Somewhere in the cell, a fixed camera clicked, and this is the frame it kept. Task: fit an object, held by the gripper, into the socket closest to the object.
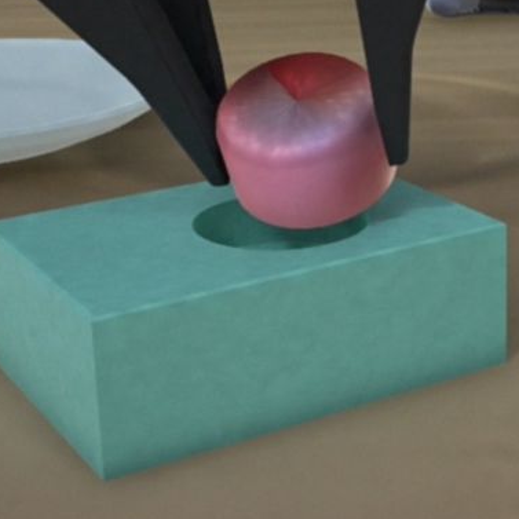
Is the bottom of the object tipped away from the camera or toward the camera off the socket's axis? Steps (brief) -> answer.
If it were straight, the object would be seen about 74° from end-on
It's seen about 49° from end-on
Its tail end leans 74 - 49 = 25° toward the camera, so its bottom points away from the camera
Answer: Away

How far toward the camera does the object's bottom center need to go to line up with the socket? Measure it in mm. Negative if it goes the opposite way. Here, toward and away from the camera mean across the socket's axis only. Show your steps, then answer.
Bottom at (314, 168), socket at (281, 220)
Gap along the axis ≈ 8.2 mm
Pushed straight in, it lands at (316, 209)
Its miss has a component of 9.3 px away from the camera
Scale that way ≈ 1.61 px/mm
Offset = 9.3 / 1.61 = 5.8 mm
Answer: 5.8

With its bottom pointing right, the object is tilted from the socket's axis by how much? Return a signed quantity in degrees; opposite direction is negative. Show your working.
Bottom at (314, 168)
10 mm back along its center line: (304, 129)
If it were straight, that would be at (313, 118)
The difference has a component of 9.1 px left
At about 5.29 px/mm, that's 9.1 / 5.29 = 1.7 mm
Its tail end leans asin(1.7 / 10) = 10° that way, so its bottom points right
Answer: 10

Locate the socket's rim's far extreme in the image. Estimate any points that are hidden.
(281, 193)

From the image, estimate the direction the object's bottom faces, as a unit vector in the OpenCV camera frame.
[0.17, 0.74, 0.66]

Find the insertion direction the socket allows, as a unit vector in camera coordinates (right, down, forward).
[0.02, 0.96, 0.27]
